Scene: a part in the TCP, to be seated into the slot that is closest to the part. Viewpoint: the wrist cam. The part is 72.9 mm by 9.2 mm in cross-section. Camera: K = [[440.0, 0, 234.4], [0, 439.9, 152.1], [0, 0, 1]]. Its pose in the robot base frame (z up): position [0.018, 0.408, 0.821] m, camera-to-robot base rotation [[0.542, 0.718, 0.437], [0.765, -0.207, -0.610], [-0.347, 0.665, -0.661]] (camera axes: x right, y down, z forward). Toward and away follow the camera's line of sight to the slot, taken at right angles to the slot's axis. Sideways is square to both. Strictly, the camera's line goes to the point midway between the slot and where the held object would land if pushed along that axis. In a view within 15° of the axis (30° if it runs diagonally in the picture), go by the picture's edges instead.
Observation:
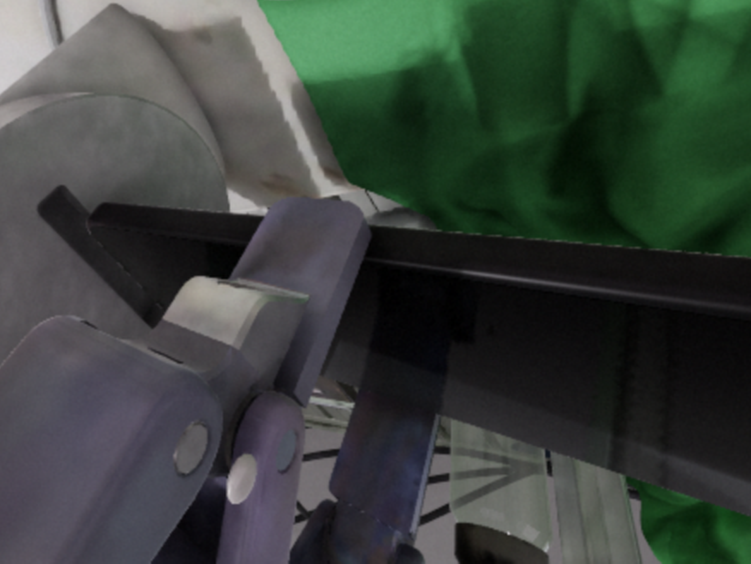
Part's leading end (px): [140, 271]
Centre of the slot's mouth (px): [112, 264]
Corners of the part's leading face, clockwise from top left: [98, 207], [187, 306], [176, 325], [81, 227]
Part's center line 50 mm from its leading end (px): [246, 295]
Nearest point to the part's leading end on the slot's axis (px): [122, 269]
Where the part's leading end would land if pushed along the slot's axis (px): [131, 267]
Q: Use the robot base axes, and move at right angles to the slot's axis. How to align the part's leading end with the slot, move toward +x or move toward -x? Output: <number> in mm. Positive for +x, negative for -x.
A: -7.4
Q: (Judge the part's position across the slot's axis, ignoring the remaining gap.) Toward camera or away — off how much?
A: 8.2 mm away from the camera.
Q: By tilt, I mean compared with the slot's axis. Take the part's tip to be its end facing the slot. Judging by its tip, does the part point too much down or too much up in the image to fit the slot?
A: down
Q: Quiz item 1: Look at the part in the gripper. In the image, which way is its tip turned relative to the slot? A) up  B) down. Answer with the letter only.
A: B
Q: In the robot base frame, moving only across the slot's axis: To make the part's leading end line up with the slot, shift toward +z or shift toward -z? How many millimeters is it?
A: +z, 4.2 mm
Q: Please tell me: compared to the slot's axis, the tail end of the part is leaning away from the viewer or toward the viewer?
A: Away
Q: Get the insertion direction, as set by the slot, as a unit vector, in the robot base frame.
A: [-0.15, -0.95, -0.26]
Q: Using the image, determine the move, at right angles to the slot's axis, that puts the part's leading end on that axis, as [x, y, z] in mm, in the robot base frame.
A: [-7.4, 0.0, 4.2]
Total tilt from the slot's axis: 8°
